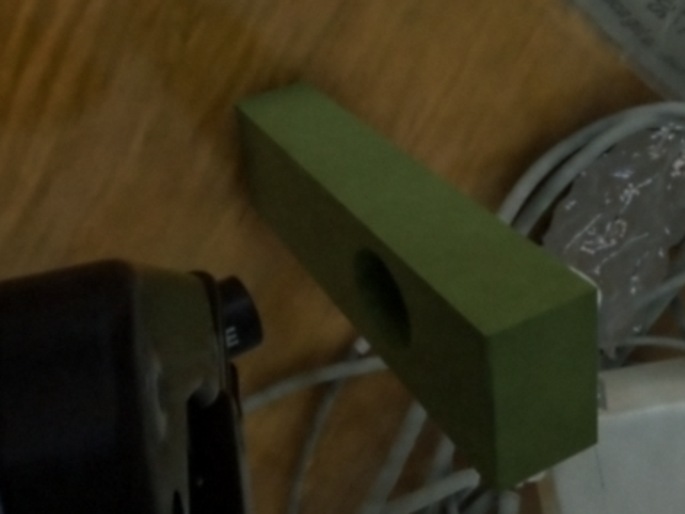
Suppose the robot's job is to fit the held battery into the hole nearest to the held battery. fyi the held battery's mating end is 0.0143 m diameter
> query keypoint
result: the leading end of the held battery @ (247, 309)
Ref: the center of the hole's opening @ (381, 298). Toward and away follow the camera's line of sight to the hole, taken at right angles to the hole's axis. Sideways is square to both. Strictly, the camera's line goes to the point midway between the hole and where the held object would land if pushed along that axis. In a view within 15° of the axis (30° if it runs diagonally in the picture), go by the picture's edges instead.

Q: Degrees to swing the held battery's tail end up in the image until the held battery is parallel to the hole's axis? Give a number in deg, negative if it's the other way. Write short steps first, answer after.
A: Leading end at (247, 309)
10 mm back along its center line: (201, 330)
If it were straight, that would be at (199, 327)
The difference has a component of 3.4 px down in the image
At about 5.59 px/mm, that's 3.4 / 5.59 = 0.6 mm
Its tail end leans asin(0.6 / 10) = 3° that way, so its leading end points up in the image
=> 3
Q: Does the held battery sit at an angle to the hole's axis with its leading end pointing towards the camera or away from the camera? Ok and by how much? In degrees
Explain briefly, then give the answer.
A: If it were straight, the held battery would be seen about 77° from end-on
It's seen about 75° from end-on
Its tail end leans 77 - 75 = 2° towards the camera, so its leading end points away from the camera
=> Away, 2 deg
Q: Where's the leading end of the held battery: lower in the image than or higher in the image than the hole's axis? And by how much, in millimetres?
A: Higher, 7.1 mm
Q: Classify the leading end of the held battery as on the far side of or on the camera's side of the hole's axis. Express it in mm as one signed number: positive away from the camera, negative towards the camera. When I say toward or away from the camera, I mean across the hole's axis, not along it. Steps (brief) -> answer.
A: Leading end at (247, 309), hole at (381, 298)
Gap along the axis ≈ 23.5 mm
Pushed straight in, it lands at (352, 268)
Its miss has a component of 14.3 px away from the camera
Scale that way ≈ 1.83 px/mm
Offset = 14.3 / 1.83 = 7.8 mm
=> 7.8
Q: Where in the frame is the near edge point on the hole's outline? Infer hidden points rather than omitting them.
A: (400, 292)
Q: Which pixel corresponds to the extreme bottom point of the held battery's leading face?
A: (262, 345)
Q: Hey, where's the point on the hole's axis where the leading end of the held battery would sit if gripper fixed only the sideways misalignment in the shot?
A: (270, 343)
